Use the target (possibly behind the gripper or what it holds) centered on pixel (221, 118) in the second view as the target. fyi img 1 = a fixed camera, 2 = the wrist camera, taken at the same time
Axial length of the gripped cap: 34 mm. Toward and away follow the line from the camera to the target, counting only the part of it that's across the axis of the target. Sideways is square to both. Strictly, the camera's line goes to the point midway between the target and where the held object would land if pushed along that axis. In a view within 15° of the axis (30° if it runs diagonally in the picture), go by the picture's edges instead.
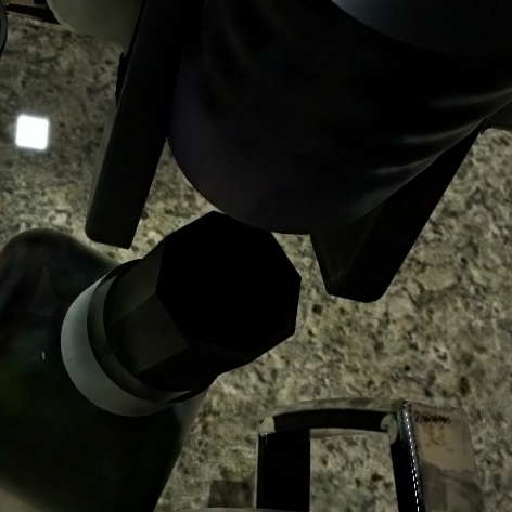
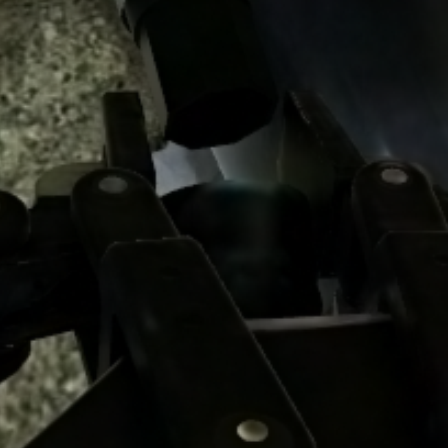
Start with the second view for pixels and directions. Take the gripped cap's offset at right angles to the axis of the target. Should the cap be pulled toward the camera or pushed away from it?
pushed
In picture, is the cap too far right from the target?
No
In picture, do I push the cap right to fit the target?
Yes
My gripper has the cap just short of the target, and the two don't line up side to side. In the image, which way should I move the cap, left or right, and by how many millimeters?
Right, 4.5 mm
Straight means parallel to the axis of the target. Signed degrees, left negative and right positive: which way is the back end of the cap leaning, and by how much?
-9°
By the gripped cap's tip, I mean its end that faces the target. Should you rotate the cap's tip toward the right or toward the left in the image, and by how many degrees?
Toward the left, 9°
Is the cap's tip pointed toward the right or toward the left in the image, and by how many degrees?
Toward the right, 9°
